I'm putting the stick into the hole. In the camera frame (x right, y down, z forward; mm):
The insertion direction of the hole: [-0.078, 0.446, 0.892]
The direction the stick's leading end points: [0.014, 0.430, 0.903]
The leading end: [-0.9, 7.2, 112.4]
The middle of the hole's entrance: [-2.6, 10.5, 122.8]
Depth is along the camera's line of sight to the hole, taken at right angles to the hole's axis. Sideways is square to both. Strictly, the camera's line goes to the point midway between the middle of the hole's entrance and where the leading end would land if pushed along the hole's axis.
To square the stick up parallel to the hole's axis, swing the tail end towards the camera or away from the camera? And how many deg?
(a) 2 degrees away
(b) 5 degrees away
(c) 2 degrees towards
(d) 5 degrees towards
a

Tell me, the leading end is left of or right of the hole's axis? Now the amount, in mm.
right, 1.1 mm

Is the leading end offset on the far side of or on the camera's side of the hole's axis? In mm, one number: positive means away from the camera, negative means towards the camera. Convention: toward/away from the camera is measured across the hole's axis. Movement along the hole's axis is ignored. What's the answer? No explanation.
-1.5

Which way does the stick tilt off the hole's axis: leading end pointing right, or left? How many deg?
right, 5 degrees
